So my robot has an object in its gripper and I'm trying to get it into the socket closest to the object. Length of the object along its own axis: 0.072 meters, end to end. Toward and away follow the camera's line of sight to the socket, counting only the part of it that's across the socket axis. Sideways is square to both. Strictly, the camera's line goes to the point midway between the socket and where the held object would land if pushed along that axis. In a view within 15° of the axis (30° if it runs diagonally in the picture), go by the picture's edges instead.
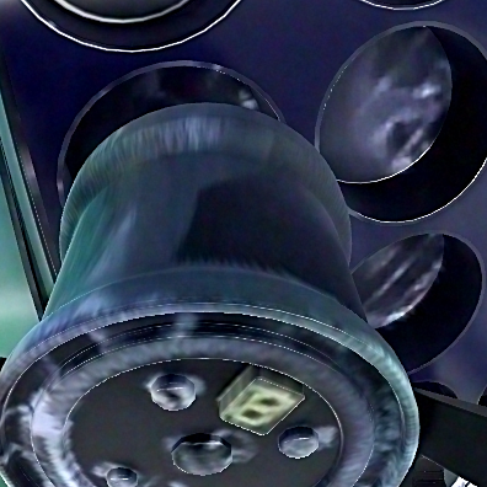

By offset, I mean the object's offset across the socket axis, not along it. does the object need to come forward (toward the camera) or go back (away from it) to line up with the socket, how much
back, 3.5 mm
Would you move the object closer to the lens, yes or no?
No
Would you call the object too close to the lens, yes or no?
Yes
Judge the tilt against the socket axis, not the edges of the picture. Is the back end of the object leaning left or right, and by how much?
Left, 12°
